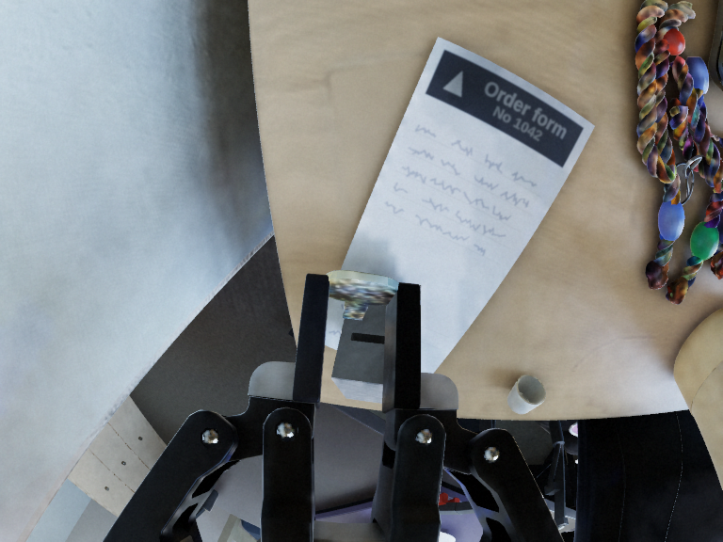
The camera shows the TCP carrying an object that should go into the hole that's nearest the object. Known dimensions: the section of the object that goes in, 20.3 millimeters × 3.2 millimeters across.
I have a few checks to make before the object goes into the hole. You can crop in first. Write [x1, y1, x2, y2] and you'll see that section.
[260, 210, 450, 400]
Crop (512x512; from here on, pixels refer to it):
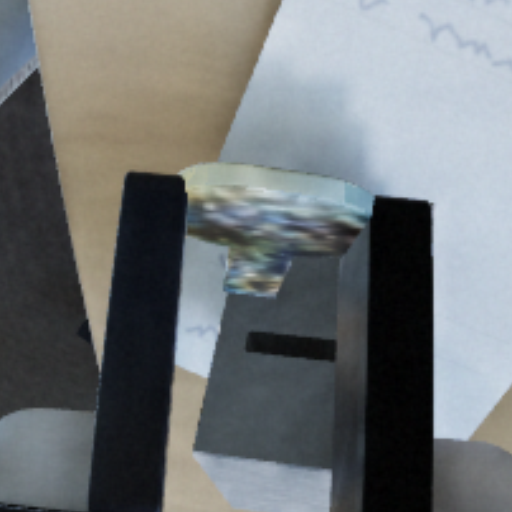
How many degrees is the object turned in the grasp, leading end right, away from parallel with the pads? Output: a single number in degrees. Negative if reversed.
0
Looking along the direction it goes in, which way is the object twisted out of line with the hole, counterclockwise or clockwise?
It's twisted 3° counterclockwise out of line.
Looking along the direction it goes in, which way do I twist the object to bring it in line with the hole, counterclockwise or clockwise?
Twist it 3° clockwise.
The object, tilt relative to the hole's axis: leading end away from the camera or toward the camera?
Away
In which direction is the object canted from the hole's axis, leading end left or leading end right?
Left
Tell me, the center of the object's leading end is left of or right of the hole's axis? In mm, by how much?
Left, 5.7 mm
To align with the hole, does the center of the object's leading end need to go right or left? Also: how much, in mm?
Right, 5.7 mm
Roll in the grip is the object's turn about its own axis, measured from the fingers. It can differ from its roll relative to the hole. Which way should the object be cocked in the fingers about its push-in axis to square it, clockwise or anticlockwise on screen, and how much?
anticlockwise, 3°
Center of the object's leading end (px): (250, 285)
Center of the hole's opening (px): (302, 347)
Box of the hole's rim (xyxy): [244, 330, 361, 364]
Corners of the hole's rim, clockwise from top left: (248, 330), (361, 342), (358, 364), (244, 351)
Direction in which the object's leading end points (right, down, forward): [-0.09, 0.33, 0.94]
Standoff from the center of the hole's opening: 27.1 mm
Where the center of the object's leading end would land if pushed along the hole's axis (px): (271, 349)
